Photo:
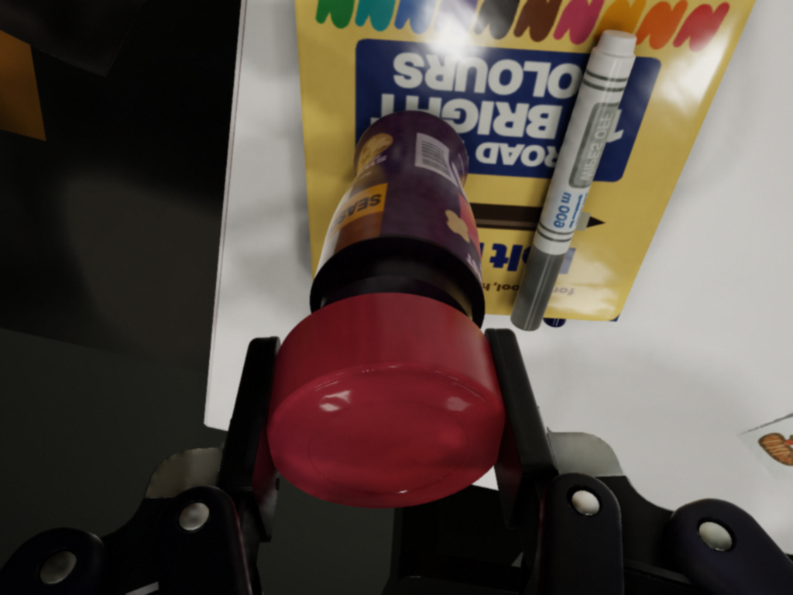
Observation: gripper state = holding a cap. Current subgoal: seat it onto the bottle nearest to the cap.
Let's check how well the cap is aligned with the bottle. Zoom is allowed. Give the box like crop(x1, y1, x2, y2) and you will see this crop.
crop(270, 180, 640, 550)
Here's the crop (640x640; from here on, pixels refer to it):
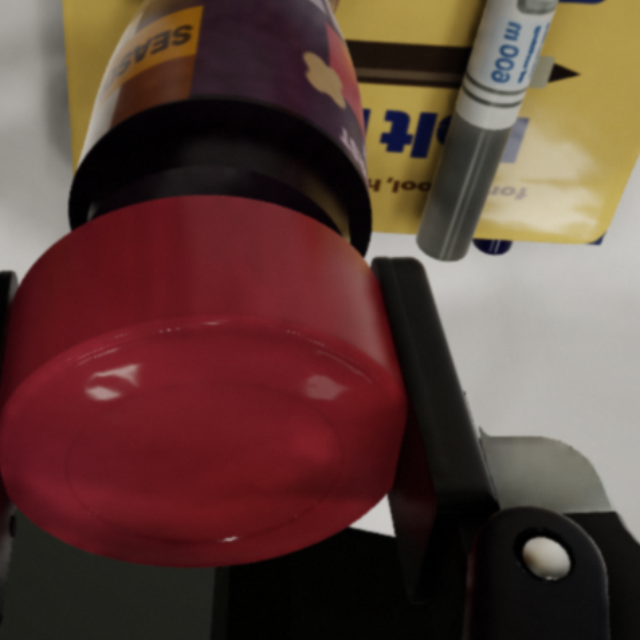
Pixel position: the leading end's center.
[198, 335]
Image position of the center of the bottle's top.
[214, 275]
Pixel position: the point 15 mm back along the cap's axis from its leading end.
[203, 429]
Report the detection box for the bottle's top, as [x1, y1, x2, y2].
[79, 165, 351, 365]
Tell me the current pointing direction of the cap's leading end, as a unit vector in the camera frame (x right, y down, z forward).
[-0.06, -0.65, 0.76]
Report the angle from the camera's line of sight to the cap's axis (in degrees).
48
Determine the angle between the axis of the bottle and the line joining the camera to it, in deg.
44
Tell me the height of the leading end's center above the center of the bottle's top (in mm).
19.4
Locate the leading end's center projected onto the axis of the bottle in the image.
[204, 371]
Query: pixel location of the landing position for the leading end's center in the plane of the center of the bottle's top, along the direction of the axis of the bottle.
[208, 239]
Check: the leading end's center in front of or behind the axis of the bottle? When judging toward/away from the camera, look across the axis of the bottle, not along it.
In front
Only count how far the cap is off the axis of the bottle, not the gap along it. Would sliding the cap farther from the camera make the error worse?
No
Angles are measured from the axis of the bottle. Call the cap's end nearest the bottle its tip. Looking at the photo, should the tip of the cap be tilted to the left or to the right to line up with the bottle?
To the right.
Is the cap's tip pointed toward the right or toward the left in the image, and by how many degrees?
Toward the left, 7°
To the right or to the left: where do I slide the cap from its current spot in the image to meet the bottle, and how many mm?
To the right, 1.4 mm
